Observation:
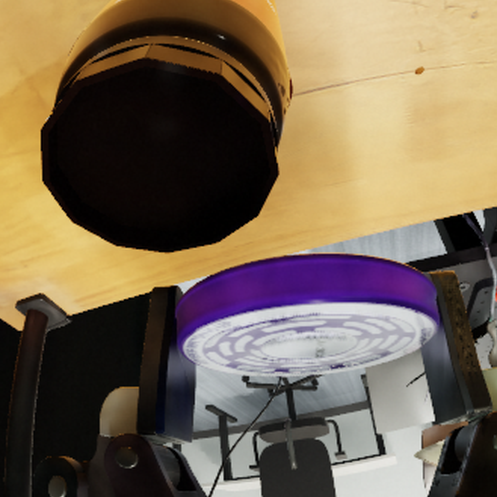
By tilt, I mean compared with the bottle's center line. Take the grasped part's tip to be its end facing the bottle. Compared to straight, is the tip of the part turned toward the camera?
Yes
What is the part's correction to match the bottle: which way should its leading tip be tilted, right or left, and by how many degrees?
Left, 2 degrees
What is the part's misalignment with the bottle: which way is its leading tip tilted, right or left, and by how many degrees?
Right, 2 degrees
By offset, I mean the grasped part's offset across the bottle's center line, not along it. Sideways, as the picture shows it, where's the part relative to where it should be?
Too far right
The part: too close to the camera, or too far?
Too far
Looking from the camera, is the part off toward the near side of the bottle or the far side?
Far side
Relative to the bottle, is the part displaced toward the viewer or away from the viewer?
Away from the viewer
